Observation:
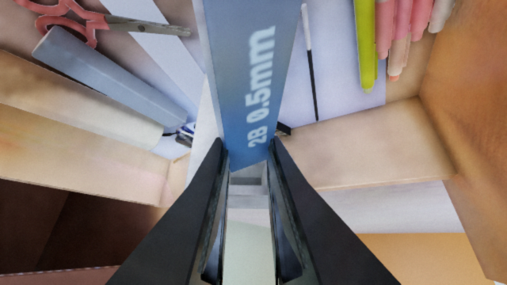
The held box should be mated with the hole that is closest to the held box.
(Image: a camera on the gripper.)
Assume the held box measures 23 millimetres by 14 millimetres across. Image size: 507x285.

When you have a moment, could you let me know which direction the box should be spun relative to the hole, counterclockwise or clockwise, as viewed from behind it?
Clockwise
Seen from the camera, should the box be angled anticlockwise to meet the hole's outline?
No
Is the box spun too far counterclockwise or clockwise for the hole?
Counterclockwise
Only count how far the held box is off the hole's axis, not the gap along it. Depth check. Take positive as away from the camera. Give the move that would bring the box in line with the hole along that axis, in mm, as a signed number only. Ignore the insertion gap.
-5.2
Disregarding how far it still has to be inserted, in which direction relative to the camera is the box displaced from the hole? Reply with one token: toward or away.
away
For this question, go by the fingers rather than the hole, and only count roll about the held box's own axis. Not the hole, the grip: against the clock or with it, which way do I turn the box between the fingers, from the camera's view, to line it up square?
with
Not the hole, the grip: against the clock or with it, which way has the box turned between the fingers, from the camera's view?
against
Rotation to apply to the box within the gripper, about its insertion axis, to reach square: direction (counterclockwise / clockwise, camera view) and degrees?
clockwise, 22.1°
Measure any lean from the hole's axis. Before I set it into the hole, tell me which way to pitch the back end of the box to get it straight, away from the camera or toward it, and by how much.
Toward the camera by 6.1°
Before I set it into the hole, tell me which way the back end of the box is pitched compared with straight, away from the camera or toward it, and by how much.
Away from the camera by 6.1°
